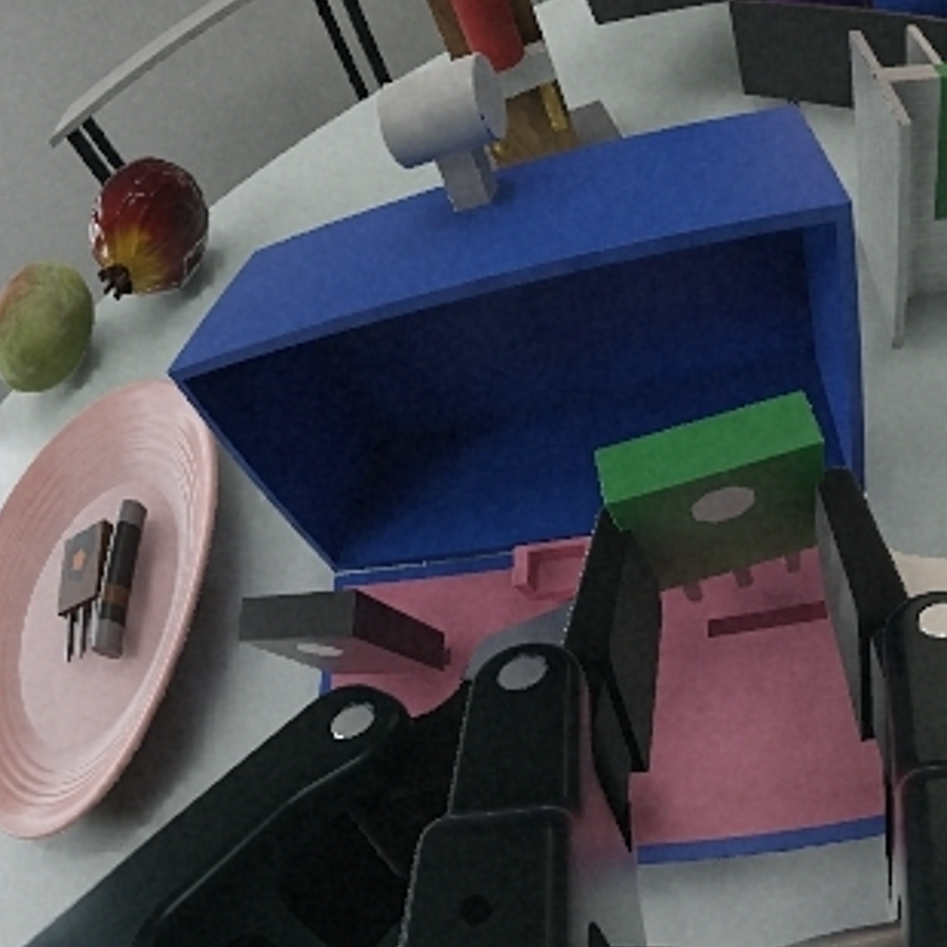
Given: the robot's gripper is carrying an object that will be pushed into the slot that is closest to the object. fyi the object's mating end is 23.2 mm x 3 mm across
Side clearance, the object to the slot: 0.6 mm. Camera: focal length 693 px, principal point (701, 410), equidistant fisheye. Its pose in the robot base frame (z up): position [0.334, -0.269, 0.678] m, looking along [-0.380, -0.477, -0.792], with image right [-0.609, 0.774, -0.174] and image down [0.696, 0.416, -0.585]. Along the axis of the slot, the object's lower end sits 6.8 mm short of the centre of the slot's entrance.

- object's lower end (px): (745, 585)
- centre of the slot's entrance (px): (767, 619)
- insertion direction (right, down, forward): [0.17, 0.58, 0.79]
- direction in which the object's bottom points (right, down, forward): [0.15, 0.56, 0.81]
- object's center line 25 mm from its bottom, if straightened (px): (728, 531)
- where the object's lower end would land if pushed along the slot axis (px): (749, 597)
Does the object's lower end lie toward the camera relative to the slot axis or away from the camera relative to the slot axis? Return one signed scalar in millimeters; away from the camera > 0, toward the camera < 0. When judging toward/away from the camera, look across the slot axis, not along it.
+5.9
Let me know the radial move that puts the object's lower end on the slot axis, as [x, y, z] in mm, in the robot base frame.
[2.0, 5.9, 0.0]
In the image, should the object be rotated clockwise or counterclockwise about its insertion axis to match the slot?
clockwise
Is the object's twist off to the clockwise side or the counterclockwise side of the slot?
counterclockwise
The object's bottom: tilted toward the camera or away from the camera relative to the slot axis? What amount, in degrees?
away, 2°
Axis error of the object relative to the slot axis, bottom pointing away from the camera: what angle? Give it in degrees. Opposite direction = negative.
+2
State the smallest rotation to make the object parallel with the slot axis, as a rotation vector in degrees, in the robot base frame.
[2, 0, 0]
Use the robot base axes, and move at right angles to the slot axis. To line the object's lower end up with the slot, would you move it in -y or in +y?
+y
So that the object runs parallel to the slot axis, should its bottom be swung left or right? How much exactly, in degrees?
right, 1°
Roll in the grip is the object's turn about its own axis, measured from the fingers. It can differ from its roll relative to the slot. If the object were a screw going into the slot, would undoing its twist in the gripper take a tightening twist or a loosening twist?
It would take a tightening twist of 9 degrees.
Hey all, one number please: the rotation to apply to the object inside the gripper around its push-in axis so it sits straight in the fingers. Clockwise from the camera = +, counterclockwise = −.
9°
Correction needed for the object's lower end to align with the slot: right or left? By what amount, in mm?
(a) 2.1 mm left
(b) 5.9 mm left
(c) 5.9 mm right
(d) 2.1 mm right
d
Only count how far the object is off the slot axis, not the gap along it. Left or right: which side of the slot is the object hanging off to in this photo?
left
